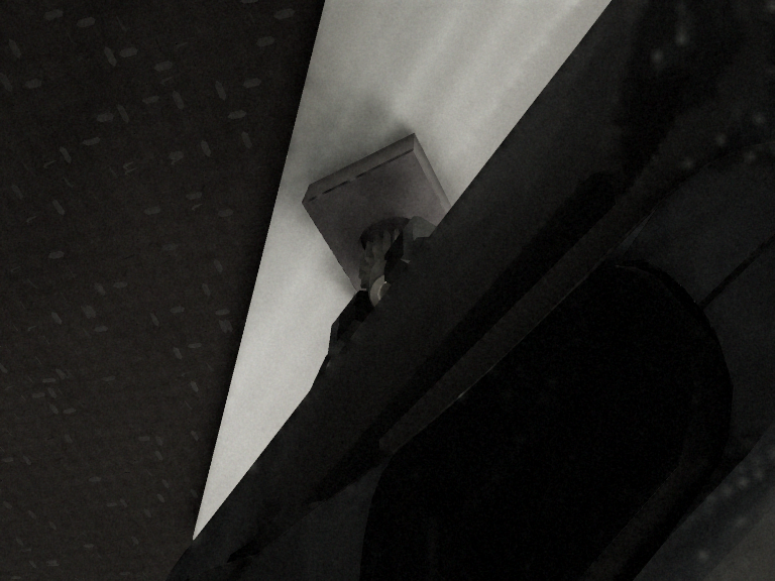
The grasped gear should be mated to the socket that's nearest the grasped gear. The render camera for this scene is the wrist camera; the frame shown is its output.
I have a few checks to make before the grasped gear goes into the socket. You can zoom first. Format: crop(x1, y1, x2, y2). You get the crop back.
crop(320, 180, 460, 320)
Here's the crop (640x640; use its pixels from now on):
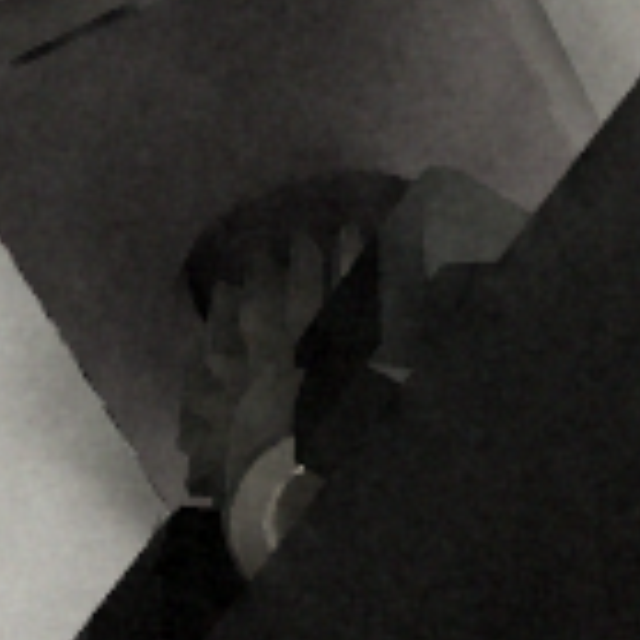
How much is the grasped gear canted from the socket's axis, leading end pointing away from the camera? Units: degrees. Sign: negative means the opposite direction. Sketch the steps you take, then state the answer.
Leading end at x=349, y=371
10 mm back along its center line: x=348, y=443
If it were straight, that would be at x=343, y=441
The difference has a component of 1.3 px farther from the camera
At about 13.2 px/mm, that's 1.3 / 13.2 = 0.1 mm
Its tail end leans asin(0.1 / 10) = 1° that way, so its leading end points closer to the camera
So: -1
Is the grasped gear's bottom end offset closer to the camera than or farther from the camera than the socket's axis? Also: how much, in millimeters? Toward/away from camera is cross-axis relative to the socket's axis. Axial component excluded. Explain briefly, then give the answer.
Leading end at x=349, y=371, socket at x=345, y=330
Gap along the axis ≈ 1.1 mm
Pushed straight in, it lands at x=350, y=364
Its miss has a component of 33.3 px farther from the camera
Scale that way ≈ 12.86 px/mm
Offset = 33.3 / 12.86 = 2.6 mm
So: 2.6 mm farther
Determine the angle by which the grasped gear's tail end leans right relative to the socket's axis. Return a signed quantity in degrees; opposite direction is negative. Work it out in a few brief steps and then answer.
Leading end at x=349, y=371
10 mm back along its center line: x=348, y=443
If it were straight, that would be at x=343, y=441
The difference has a component of 4.6 px right
At about 15.1 px/mm, that's 4.6 / 15.1 = 0.3 mm
Its tail end leans asin(0.3 / 10) = 2° that way, so its leading end points left
So: 2
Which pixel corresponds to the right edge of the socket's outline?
x=521, y=346
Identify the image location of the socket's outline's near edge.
x=359, y=168
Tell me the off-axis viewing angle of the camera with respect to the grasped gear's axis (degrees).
28
